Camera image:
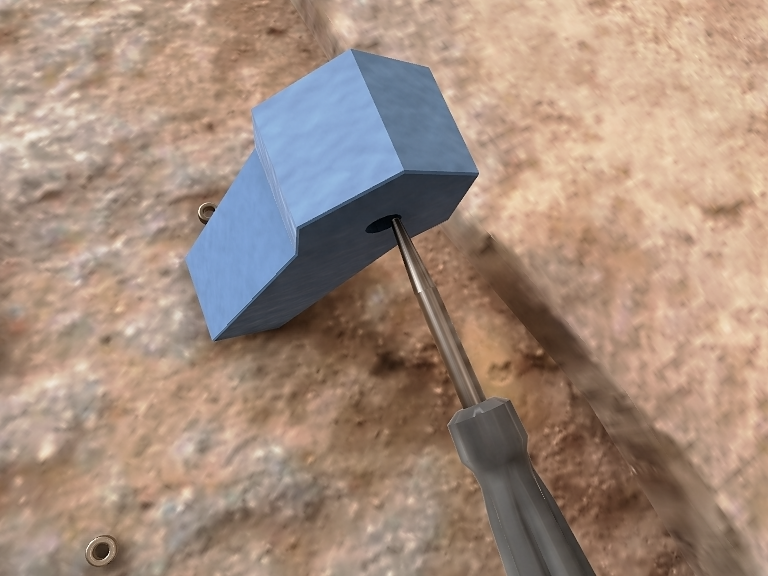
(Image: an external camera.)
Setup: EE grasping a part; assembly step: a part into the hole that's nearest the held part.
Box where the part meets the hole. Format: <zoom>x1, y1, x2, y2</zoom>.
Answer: <zoom>340, 170, 520, 350</zoom>
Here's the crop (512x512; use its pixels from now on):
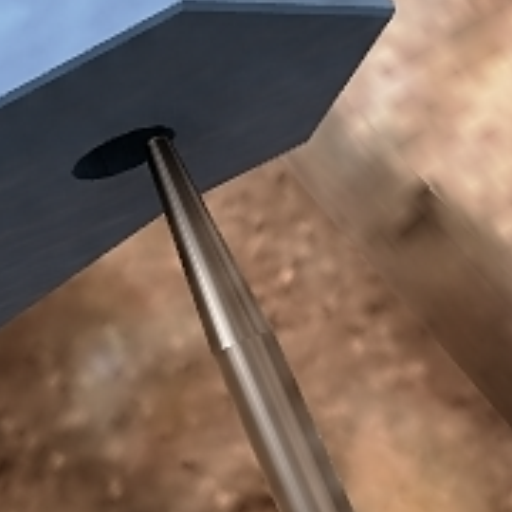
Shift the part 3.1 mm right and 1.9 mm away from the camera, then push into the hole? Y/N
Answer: No. That move goes the wrong way. Shift the part 3.1 mm left and 1.9 mm away from the camera. Then guide it straight in.
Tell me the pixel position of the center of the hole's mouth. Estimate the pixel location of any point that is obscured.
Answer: [123, 153]
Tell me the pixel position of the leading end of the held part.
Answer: [154, 139]
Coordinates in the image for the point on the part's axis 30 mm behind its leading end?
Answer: [285, 439]
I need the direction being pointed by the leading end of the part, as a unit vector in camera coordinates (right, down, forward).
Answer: [-0.38, -0.90, 0.20]
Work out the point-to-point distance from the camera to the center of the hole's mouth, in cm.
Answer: 14.6 cm
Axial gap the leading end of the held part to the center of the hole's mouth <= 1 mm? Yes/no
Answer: yes
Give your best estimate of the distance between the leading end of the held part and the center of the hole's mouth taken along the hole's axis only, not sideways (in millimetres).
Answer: 0.6 mm
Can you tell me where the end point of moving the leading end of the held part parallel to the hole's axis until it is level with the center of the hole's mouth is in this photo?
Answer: [151, 134]
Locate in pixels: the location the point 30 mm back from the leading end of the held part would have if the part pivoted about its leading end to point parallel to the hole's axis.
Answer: [283, 440]
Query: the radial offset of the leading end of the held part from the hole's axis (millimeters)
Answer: 3.7 mm
